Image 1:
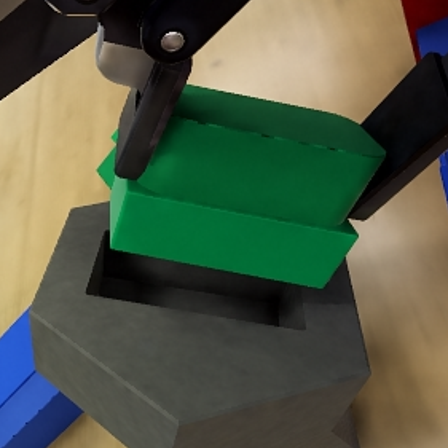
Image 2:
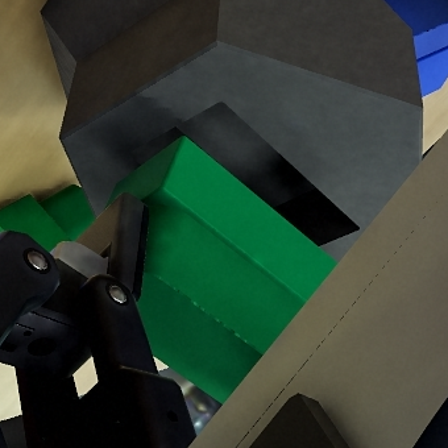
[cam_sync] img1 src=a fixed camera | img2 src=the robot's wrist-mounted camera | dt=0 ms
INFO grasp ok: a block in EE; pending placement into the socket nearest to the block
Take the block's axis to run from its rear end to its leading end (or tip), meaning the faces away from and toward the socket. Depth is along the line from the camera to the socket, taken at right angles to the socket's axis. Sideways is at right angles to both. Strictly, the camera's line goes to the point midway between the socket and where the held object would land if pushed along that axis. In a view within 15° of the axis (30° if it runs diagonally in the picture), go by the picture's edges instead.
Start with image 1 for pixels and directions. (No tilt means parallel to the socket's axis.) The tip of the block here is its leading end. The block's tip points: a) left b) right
a

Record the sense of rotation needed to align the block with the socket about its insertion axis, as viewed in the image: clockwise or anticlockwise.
clockwise

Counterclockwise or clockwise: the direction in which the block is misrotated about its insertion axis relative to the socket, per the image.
counterclockwise
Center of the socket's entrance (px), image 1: (193, 274)
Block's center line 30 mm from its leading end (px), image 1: (249, 149)

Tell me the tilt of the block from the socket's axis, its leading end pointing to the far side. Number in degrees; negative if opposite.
-7
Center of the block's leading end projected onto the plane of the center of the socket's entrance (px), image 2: (236, 192)
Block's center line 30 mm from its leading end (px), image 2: (205, 316)
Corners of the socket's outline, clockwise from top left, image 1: (104, 229), (297, 256), (306, 331), (84, 294)
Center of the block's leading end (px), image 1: (209, 238)
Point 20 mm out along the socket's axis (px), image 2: (246, 249)
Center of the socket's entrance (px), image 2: (249, 192)
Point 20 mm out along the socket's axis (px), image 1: (204, 226)
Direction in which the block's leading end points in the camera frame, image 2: [0.25, -0.70, 0.66]

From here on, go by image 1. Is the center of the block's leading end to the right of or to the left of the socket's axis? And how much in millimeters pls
Right, 2.1 mm

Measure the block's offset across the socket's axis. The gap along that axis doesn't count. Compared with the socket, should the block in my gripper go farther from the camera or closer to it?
It should go closer to the camera.

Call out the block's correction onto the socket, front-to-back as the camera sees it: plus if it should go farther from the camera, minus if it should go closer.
-3.0 mm
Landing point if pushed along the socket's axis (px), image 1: (201, 270)
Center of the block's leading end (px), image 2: (234, 229)
